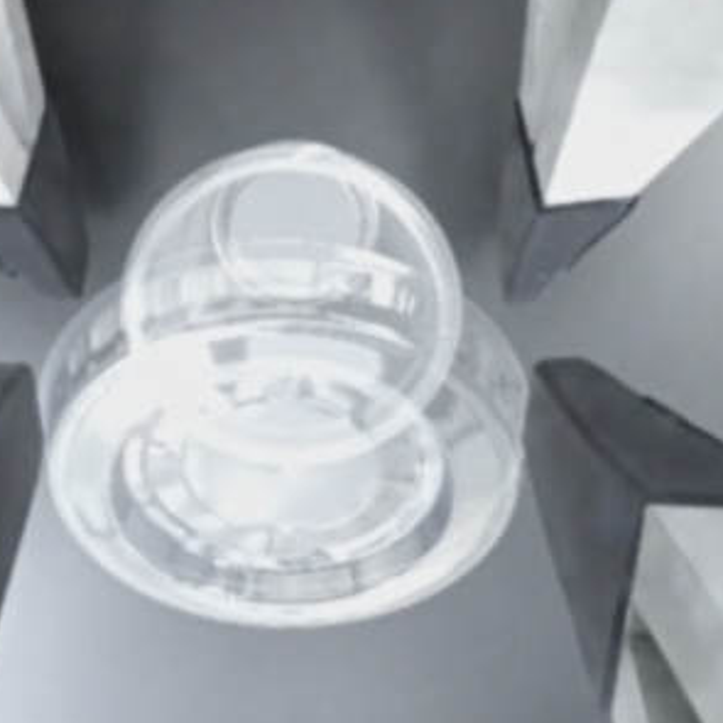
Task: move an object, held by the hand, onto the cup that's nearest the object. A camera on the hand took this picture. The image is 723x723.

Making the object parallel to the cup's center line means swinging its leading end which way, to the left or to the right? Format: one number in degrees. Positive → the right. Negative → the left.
2

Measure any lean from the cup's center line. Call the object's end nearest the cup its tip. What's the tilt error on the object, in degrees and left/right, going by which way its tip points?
2° left

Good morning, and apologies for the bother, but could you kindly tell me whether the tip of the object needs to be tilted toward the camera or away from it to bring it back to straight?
Away

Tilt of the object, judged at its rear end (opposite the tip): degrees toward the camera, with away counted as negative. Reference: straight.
-21°

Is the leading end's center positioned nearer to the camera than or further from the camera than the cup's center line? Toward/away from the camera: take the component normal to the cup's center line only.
nearer

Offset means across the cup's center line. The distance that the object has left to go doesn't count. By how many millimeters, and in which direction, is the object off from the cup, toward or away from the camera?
5.4 mm toward the camera
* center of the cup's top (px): x=290, y=313
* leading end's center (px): x=281, y=429
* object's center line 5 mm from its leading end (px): x=280, y=471
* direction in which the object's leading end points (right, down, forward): [0.04, -0.55, 0.83]
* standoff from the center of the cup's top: 41.0 mm
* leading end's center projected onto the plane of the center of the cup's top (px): x=290, y=274
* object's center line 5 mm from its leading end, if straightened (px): x=279, y=455
